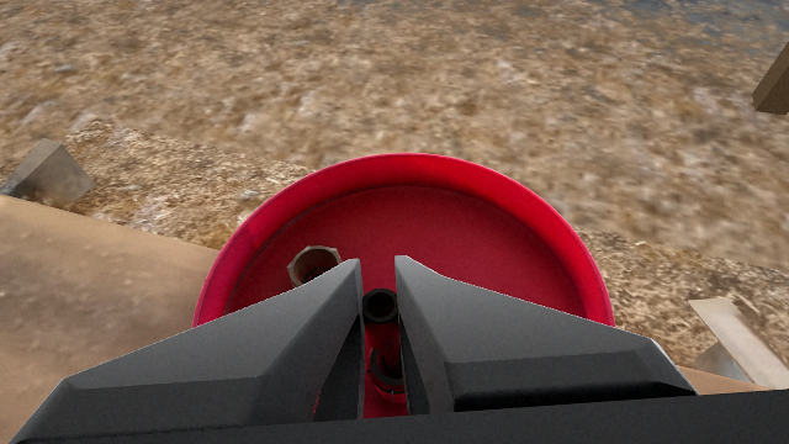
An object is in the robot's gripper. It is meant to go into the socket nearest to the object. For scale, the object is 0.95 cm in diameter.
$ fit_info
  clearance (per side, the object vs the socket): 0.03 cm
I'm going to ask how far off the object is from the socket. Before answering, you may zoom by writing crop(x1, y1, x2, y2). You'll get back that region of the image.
crop(340, 290, 470, 420)
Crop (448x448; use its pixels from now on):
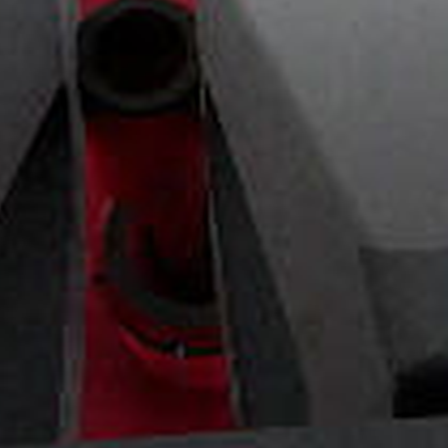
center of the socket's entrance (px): x=193, y=237
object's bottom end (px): x=151, y=153
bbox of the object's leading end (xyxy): [86, 95, 216, 214]
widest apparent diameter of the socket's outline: 136 px
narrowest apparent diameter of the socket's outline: 130 px
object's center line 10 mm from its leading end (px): x=143, y=87
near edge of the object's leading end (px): x=158, y=213
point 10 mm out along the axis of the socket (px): x=188, y=186
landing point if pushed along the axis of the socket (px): x=156, y=185
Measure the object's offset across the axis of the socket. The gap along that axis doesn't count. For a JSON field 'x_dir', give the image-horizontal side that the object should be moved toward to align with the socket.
right
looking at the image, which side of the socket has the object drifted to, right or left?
left
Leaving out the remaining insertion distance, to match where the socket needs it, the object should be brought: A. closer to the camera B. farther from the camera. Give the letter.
A
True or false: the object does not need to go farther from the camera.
True
